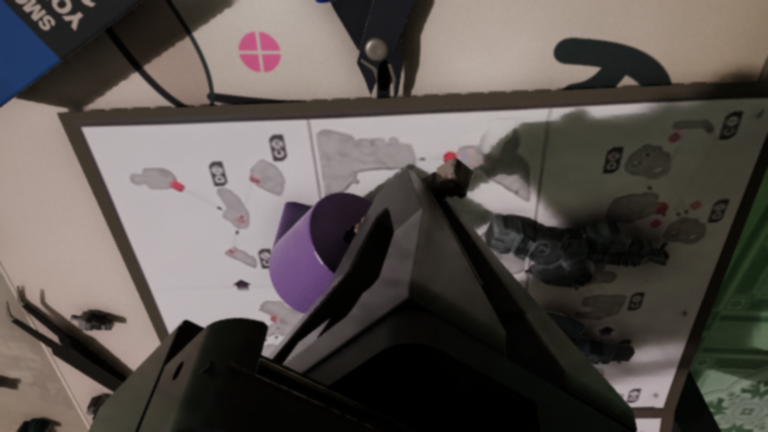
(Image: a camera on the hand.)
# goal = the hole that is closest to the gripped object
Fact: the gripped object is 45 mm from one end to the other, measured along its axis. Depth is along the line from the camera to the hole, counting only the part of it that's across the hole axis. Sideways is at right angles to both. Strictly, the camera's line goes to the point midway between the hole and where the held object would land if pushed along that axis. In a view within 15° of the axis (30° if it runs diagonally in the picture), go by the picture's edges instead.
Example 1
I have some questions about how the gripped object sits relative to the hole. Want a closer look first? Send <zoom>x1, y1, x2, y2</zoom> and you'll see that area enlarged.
<zoom>320, 170, 420, 270</zoom>
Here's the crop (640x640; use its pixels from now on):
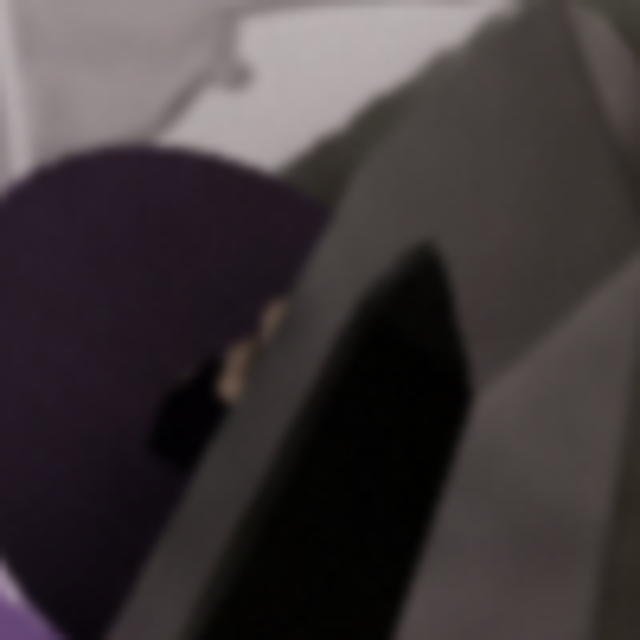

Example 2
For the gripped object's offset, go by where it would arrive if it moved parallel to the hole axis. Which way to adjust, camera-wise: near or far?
Near.

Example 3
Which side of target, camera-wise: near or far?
Far.
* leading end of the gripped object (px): (283, 378)
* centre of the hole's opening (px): (226, 428)
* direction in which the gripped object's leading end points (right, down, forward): [-0.60, 0.35, 0.73]
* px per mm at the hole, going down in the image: 20.2
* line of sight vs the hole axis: 40°
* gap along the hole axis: 2.3 mm
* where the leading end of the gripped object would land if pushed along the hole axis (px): (259, 397)
